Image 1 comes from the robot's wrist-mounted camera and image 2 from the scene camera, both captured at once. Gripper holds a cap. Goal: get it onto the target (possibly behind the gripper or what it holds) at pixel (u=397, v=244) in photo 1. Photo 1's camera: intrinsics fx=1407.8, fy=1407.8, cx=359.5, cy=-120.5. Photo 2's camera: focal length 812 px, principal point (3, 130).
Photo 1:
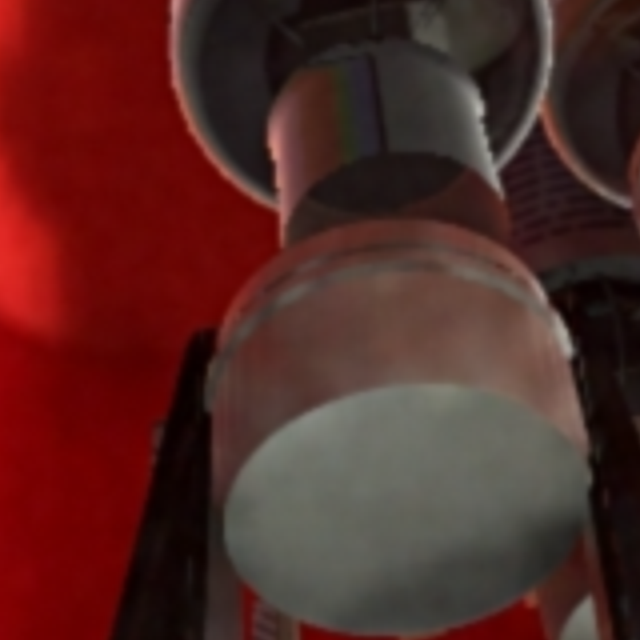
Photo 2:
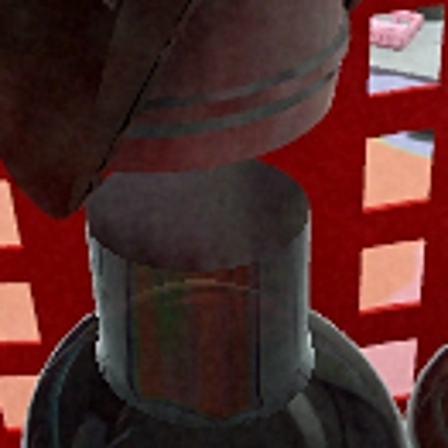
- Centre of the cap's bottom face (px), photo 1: (385, 346)
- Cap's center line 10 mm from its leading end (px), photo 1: (398, 445)
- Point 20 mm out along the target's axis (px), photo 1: (427, 422)
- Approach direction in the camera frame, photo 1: [-0.09, -0.45, 0.89]
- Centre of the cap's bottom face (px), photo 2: (164, 93)
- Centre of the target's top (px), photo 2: (193, 203)
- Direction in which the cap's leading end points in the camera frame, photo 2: [0.16, 0.88, 0.45]
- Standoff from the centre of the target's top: 12 mm
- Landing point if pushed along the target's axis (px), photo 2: (172, 212)
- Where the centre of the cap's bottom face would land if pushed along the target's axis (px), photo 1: (371, 243)

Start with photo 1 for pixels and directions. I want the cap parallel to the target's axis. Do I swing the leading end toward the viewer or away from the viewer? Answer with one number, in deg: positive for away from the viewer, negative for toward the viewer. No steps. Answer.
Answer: 0

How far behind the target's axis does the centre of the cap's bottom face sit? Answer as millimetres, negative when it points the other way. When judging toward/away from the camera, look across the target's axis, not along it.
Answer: -1

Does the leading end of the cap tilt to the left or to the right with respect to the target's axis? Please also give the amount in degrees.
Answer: 1 deg right
